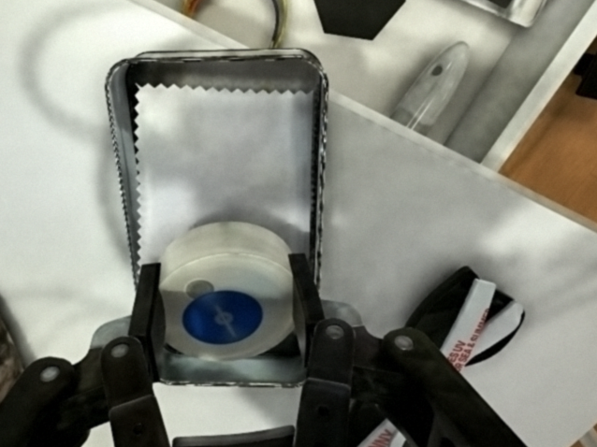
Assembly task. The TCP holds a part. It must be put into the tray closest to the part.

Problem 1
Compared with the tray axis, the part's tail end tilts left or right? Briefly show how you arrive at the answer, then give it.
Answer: Leading end at (226, 275)
20 mm back along its center line: (229, 312)
If it were straight, that would be at (220, 305)
The difference has a component of 10.1 px right
At about 2.73 px/mm, that's 10.1 / 2.73 = 3.7 mm
Its tail end leans asin(3.7 / 20) = 11° that way, so its leading end points left
So: Right
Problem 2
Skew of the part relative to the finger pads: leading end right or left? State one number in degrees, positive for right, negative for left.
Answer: -1
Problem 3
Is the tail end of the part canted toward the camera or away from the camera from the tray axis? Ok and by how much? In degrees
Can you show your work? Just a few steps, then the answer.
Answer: If it were straight, the part would be seen about 34° from end-on
It's seen about 42° from end-on
Its tail end leans 42 - 34 = 8° away from the camera, so its leading end points toward the camera
So: Away, 8°
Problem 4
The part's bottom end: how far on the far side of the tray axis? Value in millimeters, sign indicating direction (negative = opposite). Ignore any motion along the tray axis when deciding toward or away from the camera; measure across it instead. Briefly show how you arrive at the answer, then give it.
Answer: Leading end at (226, 275), tray at (223, 248)
Gap along the axis ≈ 6.4 mm
Pushed straight in, it lands at (228, 267)
Its miss has a component of 17.4 px away from the camera
Scale that way ≈ 2.08 px/mm
Offset = 17.4 / 2.08 = 8.4 mm
So: 8.4
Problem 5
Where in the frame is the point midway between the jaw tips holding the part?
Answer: (225, 273)
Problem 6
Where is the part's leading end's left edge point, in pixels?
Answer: (155, 270)
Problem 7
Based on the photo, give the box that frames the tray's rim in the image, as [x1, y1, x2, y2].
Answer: [104, 59, 326, 387]
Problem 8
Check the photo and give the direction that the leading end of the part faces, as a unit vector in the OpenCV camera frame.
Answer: [-0.10, -0.55, 0.83]
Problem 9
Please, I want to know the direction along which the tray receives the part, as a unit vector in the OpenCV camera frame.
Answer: [0.06, -0.41, 0.91]
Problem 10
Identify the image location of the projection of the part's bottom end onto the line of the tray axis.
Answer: (221, 256)
